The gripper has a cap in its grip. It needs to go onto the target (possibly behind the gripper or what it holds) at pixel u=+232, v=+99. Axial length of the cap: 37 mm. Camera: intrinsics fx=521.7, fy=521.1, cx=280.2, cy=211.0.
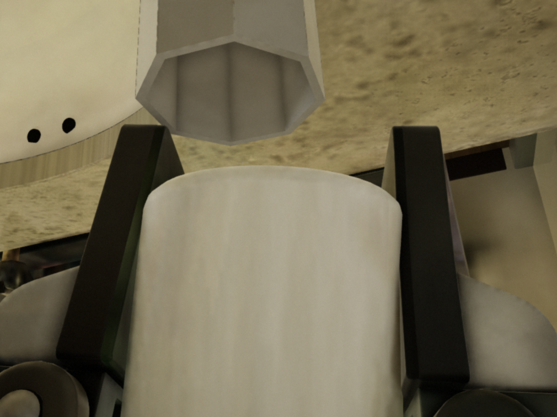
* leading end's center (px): (274, 204)
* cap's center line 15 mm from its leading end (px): (270, 311)
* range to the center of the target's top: 8.6 cm
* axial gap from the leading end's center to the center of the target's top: 20 mm
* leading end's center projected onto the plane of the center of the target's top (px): (267, 88)

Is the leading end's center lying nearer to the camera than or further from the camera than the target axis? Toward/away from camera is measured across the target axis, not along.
nearer

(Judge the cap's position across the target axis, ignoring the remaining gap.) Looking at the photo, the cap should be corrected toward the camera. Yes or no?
No

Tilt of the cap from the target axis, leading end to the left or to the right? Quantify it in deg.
4.9° right

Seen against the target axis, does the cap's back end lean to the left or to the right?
left

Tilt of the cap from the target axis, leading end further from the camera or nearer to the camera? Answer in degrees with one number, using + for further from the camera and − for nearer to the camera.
-6.2

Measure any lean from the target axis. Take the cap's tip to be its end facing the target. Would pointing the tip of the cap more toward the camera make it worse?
Yes
